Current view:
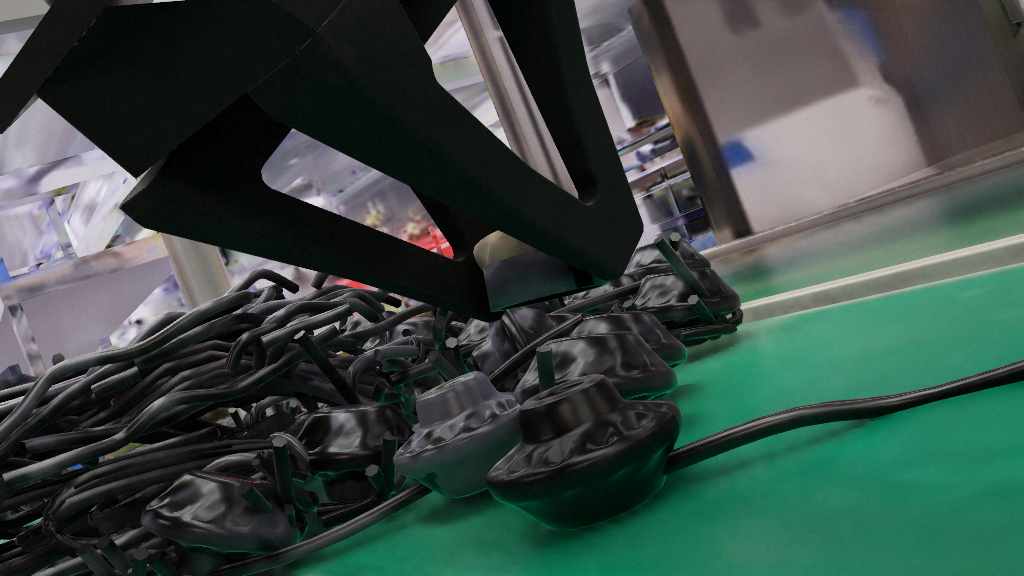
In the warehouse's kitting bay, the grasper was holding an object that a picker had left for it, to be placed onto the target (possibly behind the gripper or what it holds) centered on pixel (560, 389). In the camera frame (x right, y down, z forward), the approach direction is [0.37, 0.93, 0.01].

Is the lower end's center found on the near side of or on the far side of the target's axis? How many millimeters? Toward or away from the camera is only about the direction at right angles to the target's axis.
Far side, 7 mm
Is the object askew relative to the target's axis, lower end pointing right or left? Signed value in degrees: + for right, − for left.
-8
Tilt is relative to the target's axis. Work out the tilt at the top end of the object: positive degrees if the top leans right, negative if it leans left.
+8°
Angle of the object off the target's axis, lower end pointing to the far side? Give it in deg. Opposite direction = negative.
-5
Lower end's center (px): x=550, y=297
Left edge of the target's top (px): x=516, y=406
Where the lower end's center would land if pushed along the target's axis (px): x=581, y=376
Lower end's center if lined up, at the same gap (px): x=528, y=307
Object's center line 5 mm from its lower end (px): x=544, y=273
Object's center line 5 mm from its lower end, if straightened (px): x=541, y=274
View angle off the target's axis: 83 degrees
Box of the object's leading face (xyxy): [490, 282, 609, 312]
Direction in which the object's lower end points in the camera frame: [0.23, 0.97, -0.06]
